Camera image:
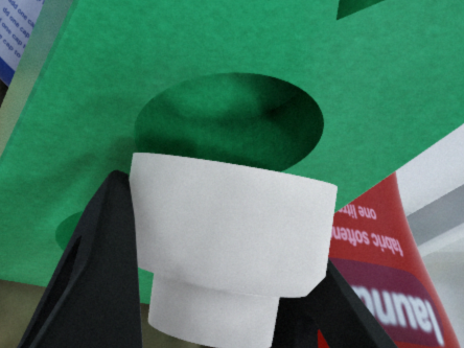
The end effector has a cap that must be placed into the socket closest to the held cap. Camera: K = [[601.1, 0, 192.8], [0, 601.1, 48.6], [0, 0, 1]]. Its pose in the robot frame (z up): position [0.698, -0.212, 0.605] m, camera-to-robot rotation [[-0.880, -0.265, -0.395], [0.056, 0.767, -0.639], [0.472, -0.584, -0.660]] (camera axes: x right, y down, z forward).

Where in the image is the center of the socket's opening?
(227, 134)
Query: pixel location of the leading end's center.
(232, 170)
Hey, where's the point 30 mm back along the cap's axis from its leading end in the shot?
(210, 313)
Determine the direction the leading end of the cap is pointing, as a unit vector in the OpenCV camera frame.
[0.17, -0.96, 0.24]
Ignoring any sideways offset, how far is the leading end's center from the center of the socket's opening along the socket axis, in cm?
1.4 cm
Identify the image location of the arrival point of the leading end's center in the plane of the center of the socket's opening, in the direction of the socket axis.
(230, 119)
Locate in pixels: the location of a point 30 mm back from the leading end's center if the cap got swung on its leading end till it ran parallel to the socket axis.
(239, 310)
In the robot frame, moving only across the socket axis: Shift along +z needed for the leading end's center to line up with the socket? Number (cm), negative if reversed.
-0.6
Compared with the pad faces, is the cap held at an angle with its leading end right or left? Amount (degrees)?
Left, 10°
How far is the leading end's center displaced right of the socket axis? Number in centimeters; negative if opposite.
0.1
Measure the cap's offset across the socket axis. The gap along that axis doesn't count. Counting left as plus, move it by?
1 mm
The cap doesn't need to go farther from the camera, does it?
Yes, it does.
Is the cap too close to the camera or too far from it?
Too close
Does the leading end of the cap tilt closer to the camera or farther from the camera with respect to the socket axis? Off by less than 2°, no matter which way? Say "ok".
Closer
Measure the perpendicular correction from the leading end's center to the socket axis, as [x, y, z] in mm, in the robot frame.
[-2.7, 0.2, -6.0]
